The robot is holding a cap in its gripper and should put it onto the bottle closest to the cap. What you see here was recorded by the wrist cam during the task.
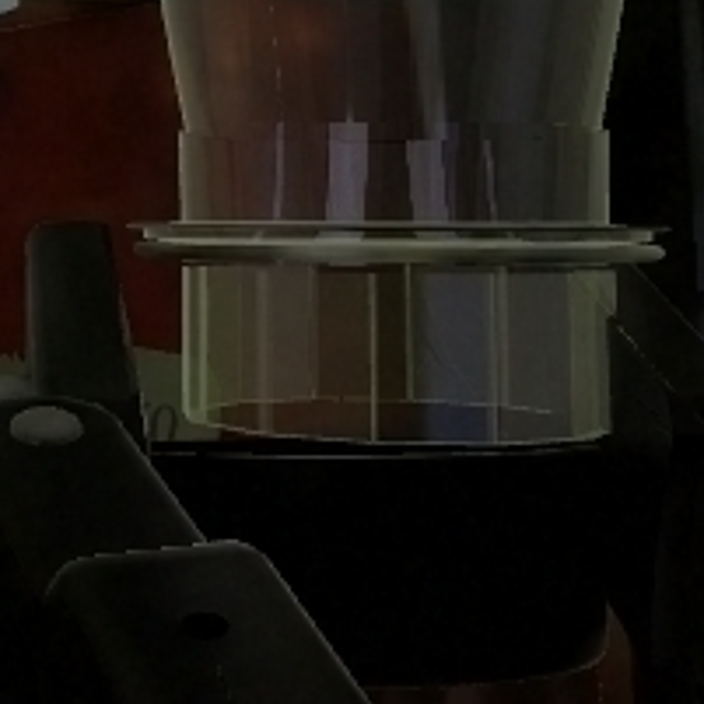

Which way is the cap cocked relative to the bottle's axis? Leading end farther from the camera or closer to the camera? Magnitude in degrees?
farther, 4°

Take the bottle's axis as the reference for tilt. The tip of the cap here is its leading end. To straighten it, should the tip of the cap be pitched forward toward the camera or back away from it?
The tip should be pitched forward toward the camera.

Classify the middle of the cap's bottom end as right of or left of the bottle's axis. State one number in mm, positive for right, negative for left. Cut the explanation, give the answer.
-4.0

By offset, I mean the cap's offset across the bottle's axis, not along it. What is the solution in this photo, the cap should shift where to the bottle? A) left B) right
B

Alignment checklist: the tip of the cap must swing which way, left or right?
right

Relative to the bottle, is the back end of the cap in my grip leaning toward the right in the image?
Yes

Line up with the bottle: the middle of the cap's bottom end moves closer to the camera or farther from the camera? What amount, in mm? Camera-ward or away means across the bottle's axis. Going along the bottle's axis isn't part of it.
Hard to tell from this view: probably between 9.0 mm closer and 2.0 mm farther. A closer look or another angle would help.

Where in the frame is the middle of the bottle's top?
(392, 419)

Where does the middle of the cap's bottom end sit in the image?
(343, 444)

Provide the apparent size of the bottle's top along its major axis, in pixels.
431 px

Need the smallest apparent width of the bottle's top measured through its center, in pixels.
45 px

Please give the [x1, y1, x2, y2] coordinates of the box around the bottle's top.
[183, 398, 614, 445]

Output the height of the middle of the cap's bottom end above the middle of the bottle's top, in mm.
2.2 mm

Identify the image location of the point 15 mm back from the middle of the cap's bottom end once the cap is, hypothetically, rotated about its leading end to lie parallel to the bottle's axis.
(345, 633)

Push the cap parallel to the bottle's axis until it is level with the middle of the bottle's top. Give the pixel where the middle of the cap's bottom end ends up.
(342, 417)

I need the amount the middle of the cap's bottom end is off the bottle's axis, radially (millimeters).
4.1 mm
